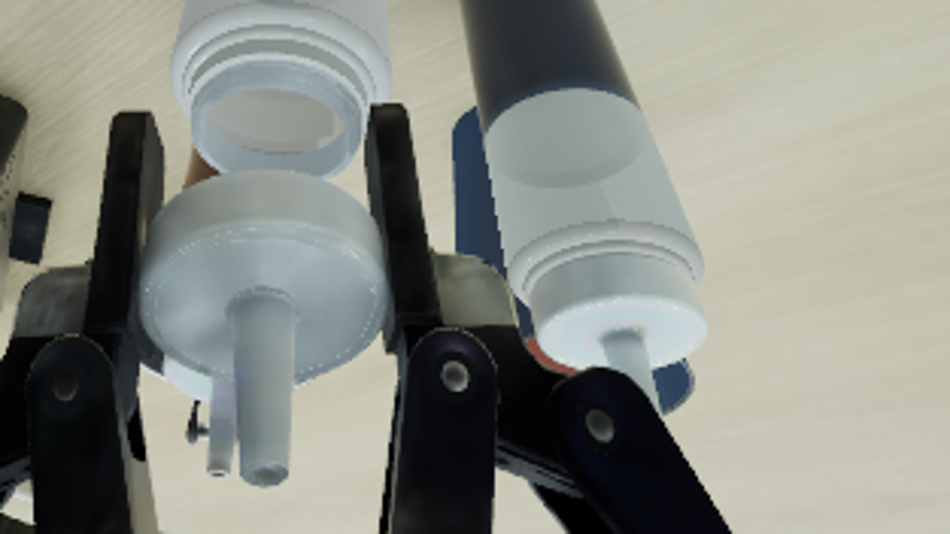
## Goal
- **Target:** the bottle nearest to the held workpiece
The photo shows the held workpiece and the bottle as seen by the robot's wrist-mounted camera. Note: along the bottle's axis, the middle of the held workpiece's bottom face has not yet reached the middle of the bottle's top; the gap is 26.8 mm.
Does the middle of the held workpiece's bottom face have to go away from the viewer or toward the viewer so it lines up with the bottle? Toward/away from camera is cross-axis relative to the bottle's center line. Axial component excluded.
away

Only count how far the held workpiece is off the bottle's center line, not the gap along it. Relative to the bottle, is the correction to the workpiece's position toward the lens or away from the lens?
Away from the lens

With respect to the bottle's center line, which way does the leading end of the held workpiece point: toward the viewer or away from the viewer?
away
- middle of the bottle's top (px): (274, 139)
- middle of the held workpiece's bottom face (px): (263, 254)
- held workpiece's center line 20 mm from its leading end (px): (264, 371)
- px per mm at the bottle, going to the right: 5.0
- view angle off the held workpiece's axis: 51°
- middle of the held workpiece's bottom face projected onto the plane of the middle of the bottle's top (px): (275, 127)
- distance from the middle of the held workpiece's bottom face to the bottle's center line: 0.0041 m
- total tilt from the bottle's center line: 11°
